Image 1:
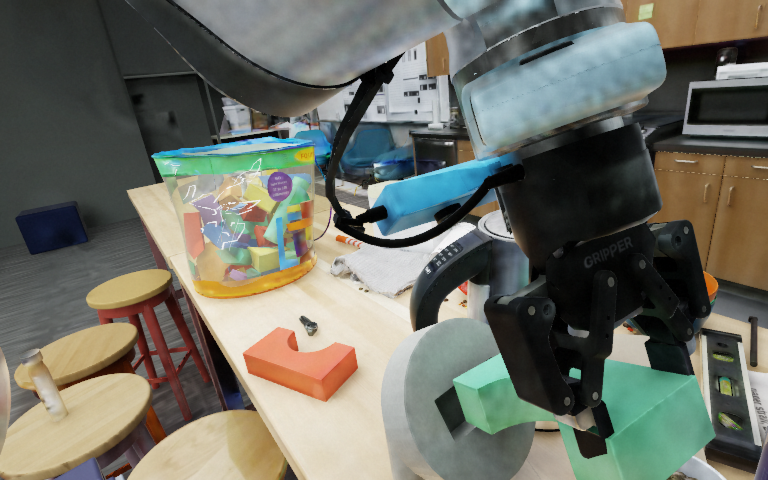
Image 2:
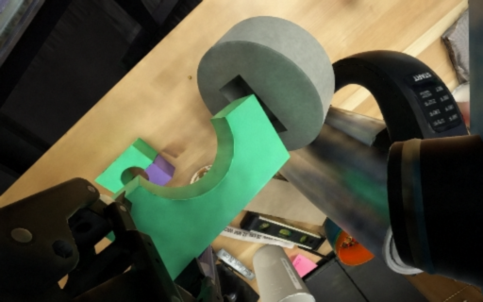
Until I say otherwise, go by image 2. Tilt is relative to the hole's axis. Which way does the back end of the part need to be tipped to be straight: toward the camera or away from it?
The back end needs to be tipped toward the camera.

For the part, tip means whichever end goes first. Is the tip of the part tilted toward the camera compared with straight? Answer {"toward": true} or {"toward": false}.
{"toward": true}

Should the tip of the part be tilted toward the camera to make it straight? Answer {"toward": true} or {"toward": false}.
{"toward": false}

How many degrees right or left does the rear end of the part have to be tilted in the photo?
15° right.

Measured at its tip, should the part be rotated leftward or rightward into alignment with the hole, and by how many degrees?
Leftward, 15°

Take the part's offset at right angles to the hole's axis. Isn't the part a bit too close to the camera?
No

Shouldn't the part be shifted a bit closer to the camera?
Yes

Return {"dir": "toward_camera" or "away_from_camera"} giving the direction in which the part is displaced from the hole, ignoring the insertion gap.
{"dir": "away_from_camera"}

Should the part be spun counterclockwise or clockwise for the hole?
Counterclockwise

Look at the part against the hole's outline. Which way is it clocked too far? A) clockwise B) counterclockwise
A

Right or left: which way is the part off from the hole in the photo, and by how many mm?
Right, 18.0 mm

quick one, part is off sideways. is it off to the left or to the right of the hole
to the right
